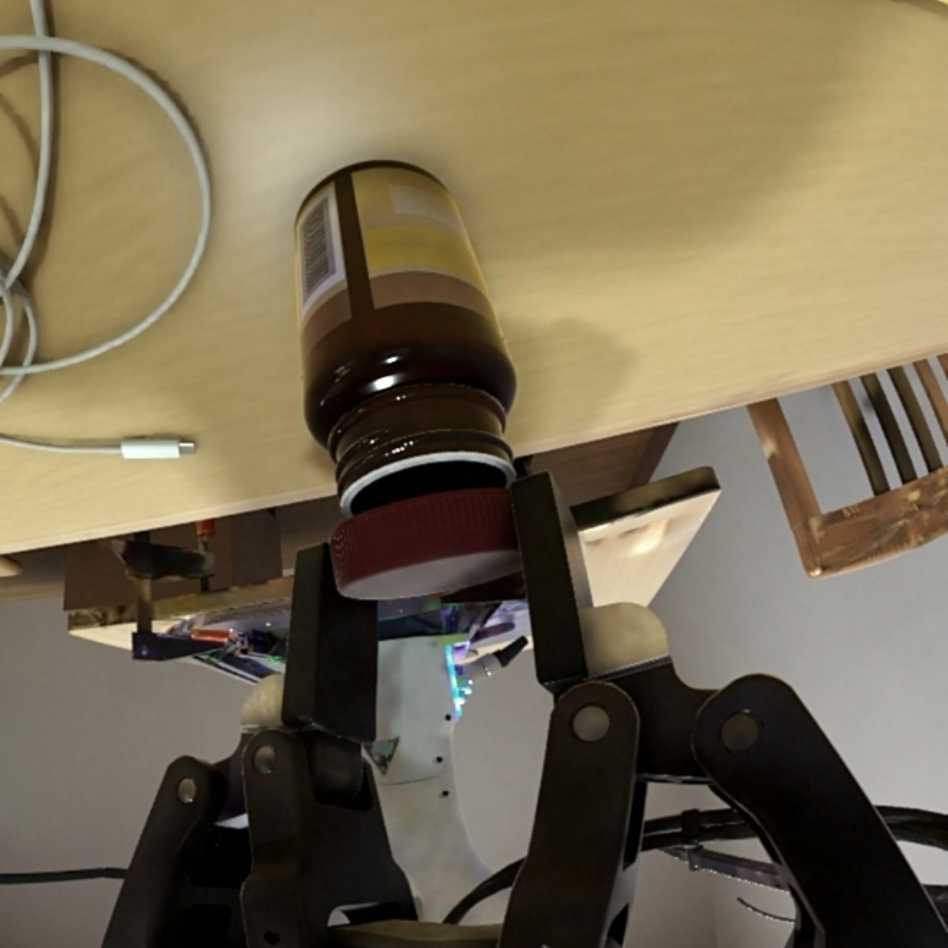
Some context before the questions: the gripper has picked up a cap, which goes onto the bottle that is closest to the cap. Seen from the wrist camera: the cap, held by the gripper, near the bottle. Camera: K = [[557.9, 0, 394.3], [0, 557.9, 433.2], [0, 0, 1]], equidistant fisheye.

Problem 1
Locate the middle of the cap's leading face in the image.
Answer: [432, 525]
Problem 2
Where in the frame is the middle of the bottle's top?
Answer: [429, 498]
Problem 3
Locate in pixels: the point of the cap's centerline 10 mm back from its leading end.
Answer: [441, 574]
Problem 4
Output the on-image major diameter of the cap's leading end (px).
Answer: 209 px
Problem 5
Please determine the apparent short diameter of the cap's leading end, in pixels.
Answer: 54 px
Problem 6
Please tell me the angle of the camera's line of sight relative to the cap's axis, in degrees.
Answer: 75 deg
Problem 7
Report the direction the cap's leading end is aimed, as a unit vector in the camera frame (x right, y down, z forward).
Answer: [-0.16, -0.90, 0.42]
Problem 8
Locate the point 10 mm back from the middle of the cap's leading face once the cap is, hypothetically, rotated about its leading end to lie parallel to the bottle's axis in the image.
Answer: [441, 573]
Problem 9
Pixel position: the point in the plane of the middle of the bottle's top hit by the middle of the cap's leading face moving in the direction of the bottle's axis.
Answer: [428, 503]
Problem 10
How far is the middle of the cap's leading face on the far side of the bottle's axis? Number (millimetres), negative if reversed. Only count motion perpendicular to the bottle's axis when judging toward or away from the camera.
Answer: 2.3
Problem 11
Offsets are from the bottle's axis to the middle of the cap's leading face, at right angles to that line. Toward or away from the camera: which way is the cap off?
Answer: Away from the camera
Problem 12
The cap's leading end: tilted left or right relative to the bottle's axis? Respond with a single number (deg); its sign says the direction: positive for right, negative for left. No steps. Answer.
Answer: 0
